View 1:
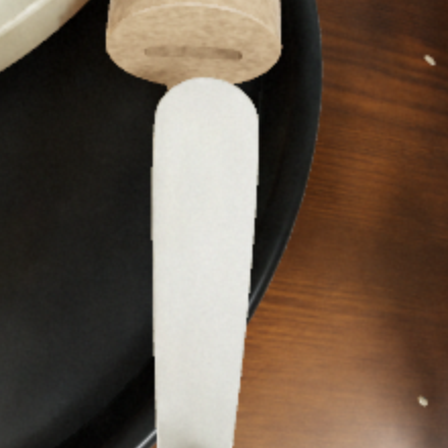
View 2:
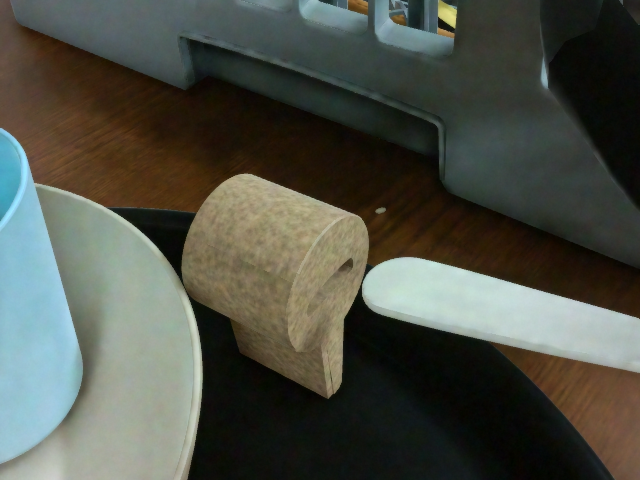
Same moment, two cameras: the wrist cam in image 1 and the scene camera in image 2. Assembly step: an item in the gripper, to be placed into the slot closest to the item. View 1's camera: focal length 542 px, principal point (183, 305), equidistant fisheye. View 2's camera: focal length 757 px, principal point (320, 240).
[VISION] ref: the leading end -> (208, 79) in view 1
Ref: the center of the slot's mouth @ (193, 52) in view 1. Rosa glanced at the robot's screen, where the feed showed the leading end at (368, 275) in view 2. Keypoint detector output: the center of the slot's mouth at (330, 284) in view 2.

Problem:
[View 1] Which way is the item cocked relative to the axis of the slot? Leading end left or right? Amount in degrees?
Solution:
right, 1 deg
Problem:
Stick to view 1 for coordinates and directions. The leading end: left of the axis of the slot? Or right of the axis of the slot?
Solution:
right
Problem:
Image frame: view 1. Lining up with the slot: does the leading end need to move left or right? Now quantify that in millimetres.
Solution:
left, 4 mm
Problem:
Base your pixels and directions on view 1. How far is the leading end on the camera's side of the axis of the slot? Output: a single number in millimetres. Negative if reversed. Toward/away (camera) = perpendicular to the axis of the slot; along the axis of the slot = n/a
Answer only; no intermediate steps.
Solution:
6
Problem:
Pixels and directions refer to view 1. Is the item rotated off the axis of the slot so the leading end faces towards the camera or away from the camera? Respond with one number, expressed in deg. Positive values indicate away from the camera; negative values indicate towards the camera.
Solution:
10
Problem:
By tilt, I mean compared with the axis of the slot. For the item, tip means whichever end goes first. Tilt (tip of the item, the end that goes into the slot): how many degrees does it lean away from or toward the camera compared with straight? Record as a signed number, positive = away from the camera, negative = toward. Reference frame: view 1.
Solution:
10°
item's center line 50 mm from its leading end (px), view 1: (200, 297)
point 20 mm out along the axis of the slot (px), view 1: (190, 127)
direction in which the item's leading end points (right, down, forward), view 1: [0.05, -0.98, 0.21]
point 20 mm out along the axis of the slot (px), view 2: (392, 312)
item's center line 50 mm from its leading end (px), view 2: (544, 326)
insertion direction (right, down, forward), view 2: [-0.83, -0.34, 0.45]
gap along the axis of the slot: 10 mm
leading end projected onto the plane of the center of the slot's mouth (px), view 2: (336, 261)
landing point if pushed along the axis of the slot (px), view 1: (209, 40)
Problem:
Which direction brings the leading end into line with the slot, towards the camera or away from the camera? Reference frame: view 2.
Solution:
away
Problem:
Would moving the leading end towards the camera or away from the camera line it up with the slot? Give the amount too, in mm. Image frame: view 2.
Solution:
away, 3 mm
